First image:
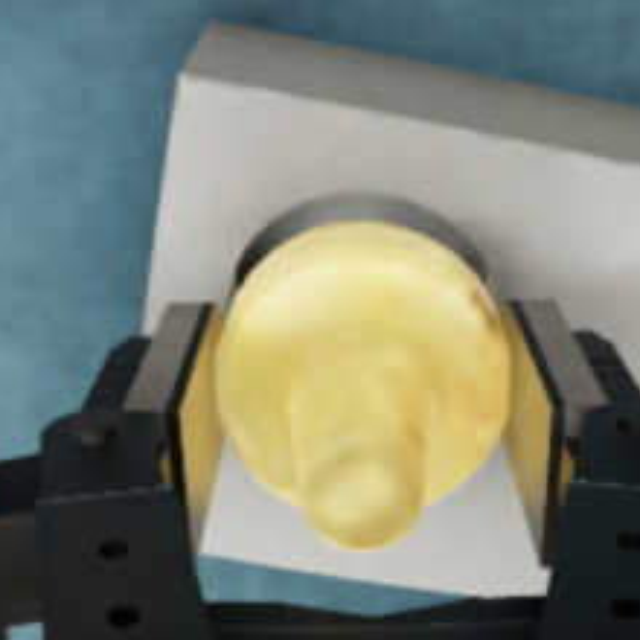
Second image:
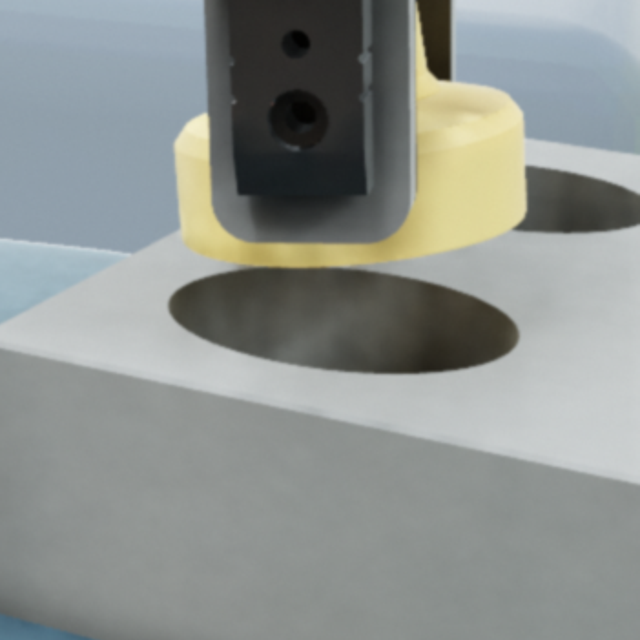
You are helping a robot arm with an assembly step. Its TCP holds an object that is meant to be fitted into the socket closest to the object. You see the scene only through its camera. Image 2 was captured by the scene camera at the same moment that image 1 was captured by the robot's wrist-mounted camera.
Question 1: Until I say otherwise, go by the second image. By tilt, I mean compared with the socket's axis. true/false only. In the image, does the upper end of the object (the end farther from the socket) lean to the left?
true

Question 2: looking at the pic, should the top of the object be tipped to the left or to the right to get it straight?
right

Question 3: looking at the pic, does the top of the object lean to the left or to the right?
left

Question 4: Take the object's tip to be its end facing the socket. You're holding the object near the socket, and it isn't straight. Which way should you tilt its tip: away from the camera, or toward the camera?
away

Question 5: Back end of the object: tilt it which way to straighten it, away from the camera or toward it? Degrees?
Toward the camera, 2°
